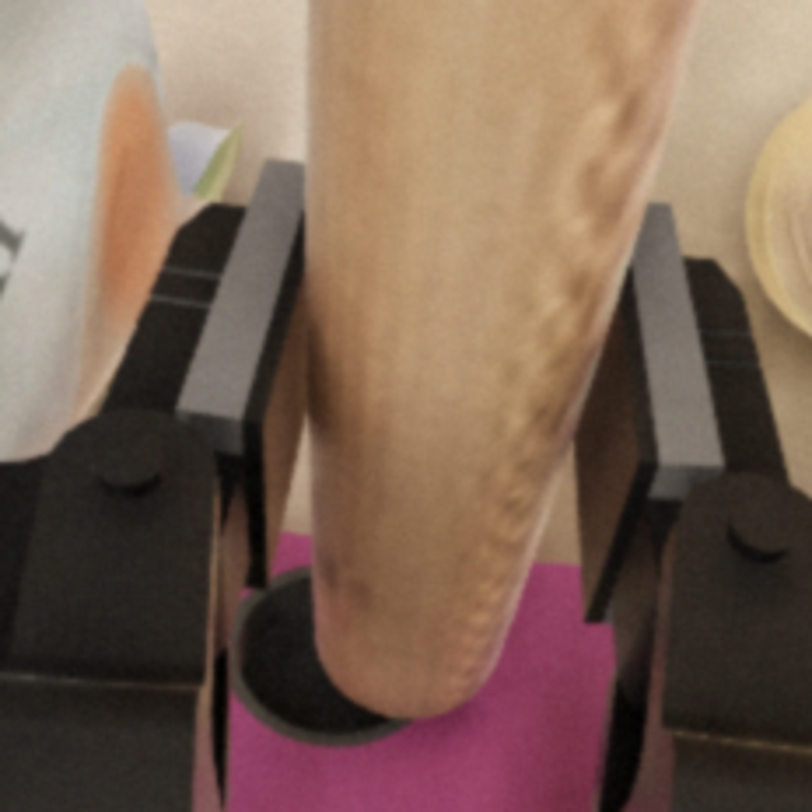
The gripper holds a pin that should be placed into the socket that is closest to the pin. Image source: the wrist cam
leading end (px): (407, 636)
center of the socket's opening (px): (333, 651)
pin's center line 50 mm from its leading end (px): (433, 469)
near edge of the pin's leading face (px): (401, 721)
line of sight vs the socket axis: 31°
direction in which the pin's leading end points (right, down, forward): [-0.10, 0.75, 0.66]
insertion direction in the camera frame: [-0.12, 0.85, 0.52]
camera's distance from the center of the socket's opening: 17.3 cm
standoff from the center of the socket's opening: 5 mm
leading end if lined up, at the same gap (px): (333, 634)
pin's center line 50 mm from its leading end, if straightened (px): (441, 410)
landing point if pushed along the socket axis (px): (405, 652)
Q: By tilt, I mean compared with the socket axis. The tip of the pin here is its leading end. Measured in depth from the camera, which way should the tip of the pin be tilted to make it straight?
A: Toward the camera
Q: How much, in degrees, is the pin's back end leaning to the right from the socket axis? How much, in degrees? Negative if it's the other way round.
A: -1
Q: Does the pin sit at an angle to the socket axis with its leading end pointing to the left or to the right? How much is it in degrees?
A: right, 1°
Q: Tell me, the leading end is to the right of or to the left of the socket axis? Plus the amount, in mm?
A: right, 11 mm
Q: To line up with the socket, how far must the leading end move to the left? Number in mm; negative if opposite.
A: 11
